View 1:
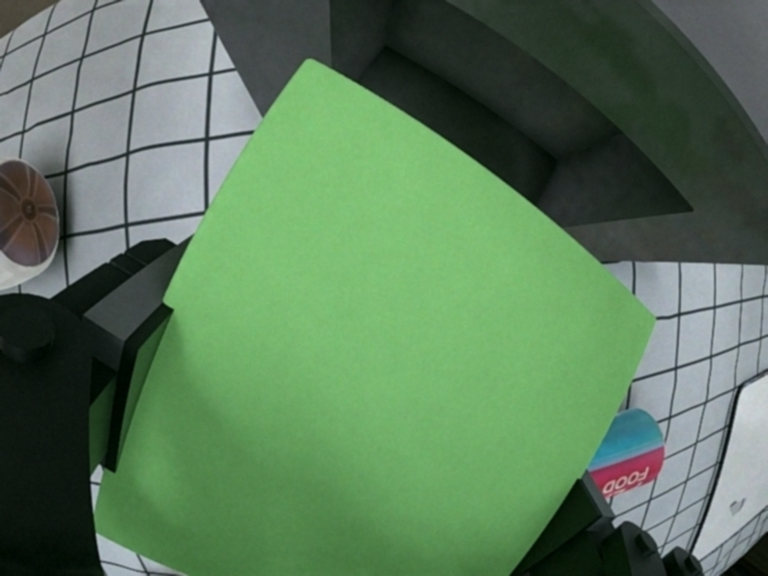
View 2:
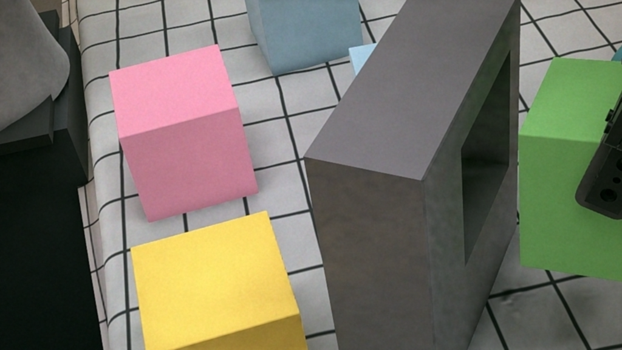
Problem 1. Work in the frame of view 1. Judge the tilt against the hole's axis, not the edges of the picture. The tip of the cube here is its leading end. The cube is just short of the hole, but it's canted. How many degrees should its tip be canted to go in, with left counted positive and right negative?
-3°
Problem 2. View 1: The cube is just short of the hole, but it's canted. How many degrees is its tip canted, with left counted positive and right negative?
+3°
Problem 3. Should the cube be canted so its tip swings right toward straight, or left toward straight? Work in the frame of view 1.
Right
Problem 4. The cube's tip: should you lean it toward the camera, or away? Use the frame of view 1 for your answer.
toward
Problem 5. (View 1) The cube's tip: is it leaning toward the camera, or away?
away
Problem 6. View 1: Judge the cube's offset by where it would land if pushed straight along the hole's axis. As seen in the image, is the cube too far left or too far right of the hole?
Too far right
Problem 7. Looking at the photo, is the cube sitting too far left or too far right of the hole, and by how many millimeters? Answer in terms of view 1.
Too far right, 4.6 mm
